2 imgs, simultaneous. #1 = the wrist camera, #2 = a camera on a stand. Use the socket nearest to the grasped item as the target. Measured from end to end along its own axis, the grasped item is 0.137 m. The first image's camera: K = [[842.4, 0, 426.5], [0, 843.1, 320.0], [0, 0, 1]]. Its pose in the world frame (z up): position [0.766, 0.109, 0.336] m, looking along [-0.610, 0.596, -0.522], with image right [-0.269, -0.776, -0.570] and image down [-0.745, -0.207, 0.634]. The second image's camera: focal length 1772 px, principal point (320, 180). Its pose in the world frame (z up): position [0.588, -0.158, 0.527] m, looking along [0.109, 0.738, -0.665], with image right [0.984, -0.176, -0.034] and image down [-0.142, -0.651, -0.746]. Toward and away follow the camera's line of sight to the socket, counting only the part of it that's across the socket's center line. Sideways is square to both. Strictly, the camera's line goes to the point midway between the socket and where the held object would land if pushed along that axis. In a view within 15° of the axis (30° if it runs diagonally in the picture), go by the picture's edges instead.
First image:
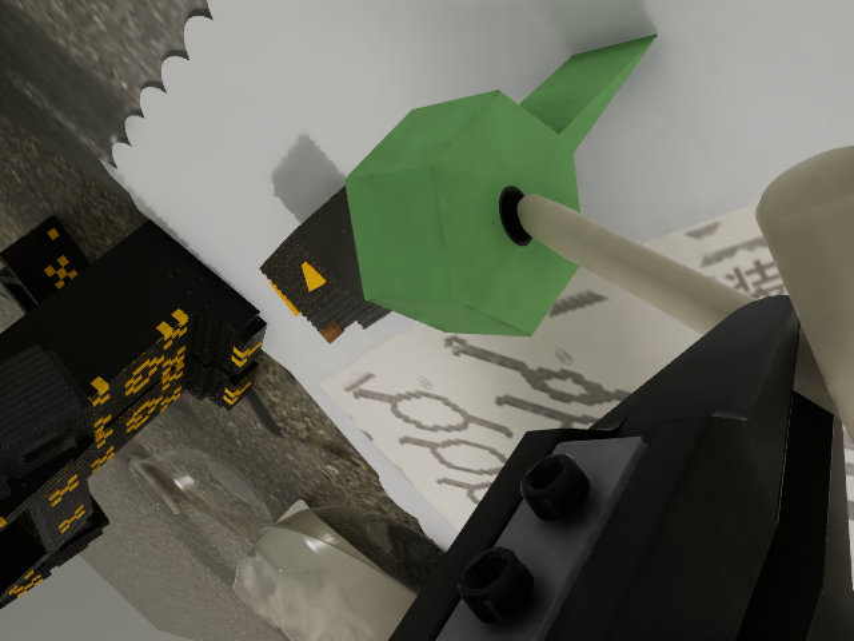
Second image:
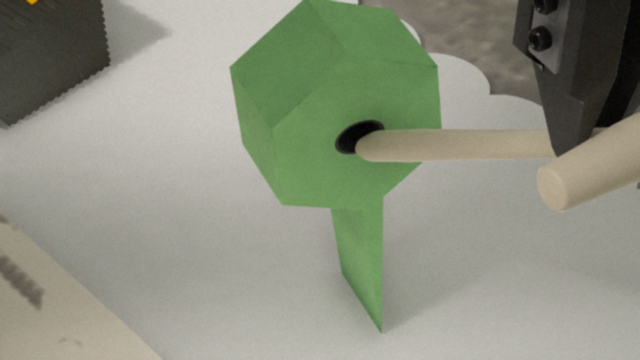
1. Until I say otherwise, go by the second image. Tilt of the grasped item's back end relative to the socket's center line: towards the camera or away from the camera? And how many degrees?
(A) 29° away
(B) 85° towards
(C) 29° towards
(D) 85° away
C
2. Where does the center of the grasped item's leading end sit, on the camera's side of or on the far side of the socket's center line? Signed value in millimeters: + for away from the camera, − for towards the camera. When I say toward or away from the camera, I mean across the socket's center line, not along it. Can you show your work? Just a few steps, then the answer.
The second image: leading end at (366, 146), socket at (359, 137)
The first image: leading end at (530, 213), socket at (517, 216)
Let g be the gap along the axis, d the offset away from the second image's camera, and s the offset to the right in the second image
s ≈ 0.1 mm
In the second image it looks 3.1 mm out along the axis: 0.72 g + 0.7 d = 3.1
In the first image it looks -0.5 mm across the axis (down is positive): -0.84 d - 0.55 s = -0.5
Solving: g = 3.8 mm, d = 0.5 mm
=> 0.5
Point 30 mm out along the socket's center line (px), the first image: (624, 207)
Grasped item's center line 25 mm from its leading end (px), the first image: (563, 230)
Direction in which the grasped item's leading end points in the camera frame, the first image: [-0.17, -0.27, 0.95]
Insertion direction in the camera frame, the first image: [-0.69, -0.02, 0.72]
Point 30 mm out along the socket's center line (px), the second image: (406, 201)
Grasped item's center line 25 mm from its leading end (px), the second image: (409, 145)
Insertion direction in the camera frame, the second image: [-0.40, -0.60, 0.69]
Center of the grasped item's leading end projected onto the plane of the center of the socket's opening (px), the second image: (360, 138)
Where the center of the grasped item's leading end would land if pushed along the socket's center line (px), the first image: (517, 214)
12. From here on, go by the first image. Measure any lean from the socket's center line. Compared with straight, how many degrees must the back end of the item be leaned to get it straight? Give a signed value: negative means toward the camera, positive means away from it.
+35°
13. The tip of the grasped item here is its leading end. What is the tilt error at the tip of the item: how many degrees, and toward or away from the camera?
35° away from the camera
